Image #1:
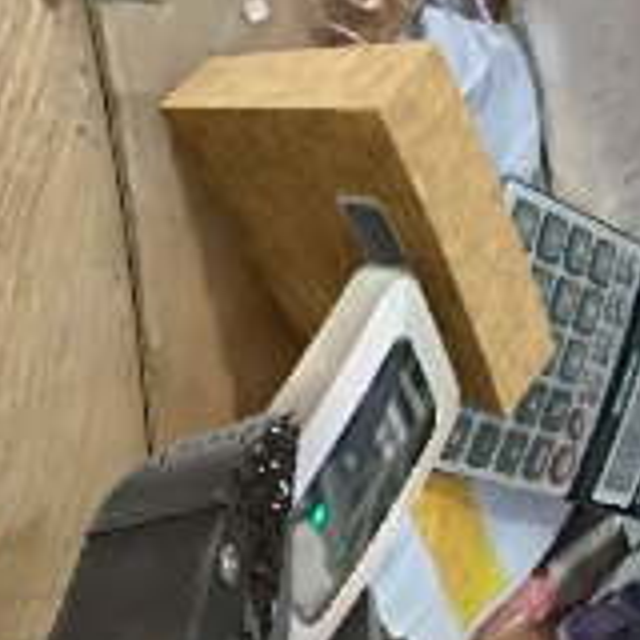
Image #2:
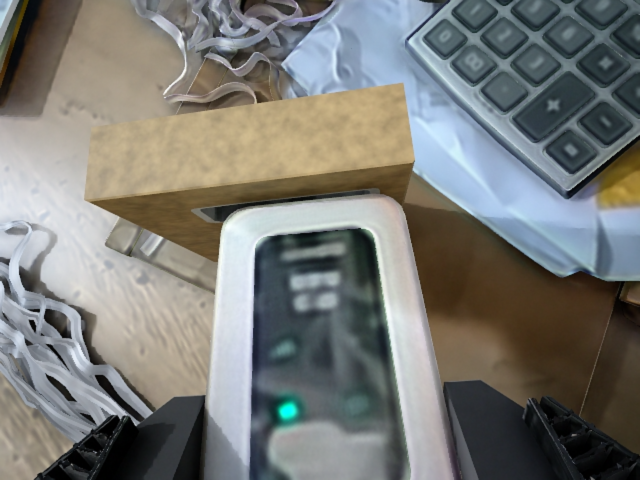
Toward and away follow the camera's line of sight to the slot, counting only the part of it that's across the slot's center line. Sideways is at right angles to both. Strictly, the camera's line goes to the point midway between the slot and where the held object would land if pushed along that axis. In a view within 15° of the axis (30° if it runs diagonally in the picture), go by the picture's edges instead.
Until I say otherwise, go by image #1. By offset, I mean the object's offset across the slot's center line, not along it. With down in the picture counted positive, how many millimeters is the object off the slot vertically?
11.5 mm

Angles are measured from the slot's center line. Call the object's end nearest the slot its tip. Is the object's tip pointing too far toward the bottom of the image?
No

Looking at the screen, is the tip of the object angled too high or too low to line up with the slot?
Too high

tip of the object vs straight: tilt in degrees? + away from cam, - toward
+9°

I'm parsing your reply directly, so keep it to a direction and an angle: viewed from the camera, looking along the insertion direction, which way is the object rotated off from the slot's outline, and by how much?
clockwise 2°
